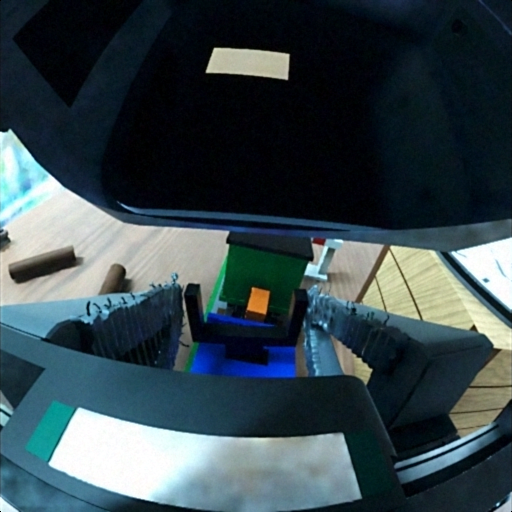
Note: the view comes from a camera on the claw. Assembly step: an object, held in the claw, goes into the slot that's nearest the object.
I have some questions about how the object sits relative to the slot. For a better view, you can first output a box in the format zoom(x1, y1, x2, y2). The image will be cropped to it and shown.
zoom(180, 270, 300, 390)
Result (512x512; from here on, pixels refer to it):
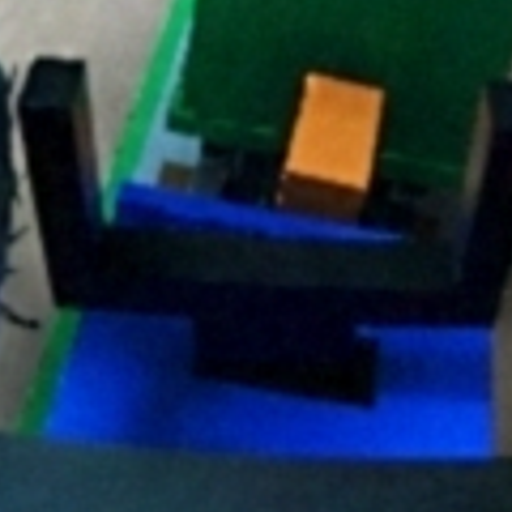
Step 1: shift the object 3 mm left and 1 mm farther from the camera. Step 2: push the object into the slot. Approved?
No. That move goes the wrong way. Tilt the object's top 7° right, pivoting on its leading end. Twist it 5° clockwise, as seen from its top. Shift the object 3 mm right and 1 mm farther from the camera. Then guide it straight in.
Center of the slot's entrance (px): [288, 357]
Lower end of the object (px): [273, 340]
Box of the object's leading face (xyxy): [196, 313, 348, 366]
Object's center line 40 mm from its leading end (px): [282, 116]
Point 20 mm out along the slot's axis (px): [315, 266]
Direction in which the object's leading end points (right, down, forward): [-0.06, 0.84, 0.55]
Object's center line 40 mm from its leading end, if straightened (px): [331, 122]
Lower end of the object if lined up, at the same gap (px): [293, 341]
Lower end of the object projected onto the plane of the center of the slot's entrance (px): [269, 356]
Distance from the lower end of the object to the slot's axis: 3 mm
